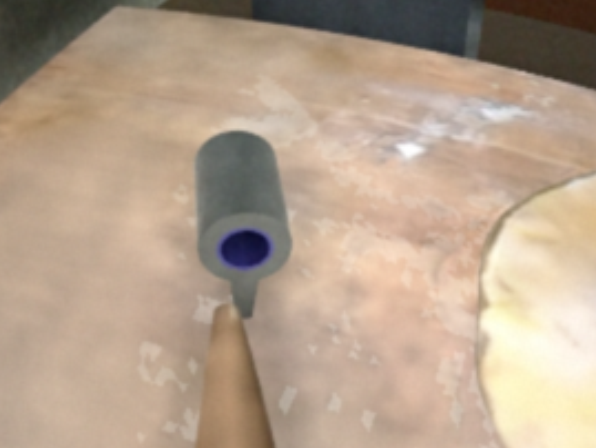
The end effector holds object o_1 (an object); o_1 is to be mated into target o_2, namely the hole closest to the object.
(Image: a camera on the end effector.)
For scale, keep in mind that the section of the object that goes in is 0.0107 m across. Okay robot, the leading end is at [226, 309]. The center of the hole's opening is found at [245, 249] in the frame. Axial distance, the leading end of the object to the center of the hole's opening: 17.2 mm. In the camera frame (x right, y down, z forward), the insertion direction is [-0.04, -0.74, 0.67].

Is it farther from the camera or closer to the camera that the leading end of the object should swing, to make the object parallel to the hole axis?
closer
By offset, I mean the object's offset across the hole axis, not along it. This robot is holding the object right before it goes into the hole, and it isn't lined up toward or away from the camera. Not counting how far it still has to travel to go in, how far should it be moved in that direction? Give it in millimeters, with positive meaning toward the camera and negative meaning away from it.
+2.7 mm
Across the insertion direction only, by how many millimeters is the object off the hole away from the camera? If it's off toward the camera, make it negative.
+2.7 mm
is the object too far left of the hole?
yes
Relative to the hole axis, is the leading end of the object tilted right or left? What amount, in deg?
right, 0.6 degrees
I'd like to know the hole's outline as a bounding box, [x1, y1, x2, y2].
[220, 230, 269, 267]
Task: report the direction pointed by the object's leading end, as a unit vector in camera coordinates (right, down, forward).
[-0.03, -0.72, 0.69]
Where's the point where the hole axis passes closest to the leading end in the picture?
[250, 299]
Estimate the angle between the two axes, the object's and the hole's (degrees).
2.0 degrees
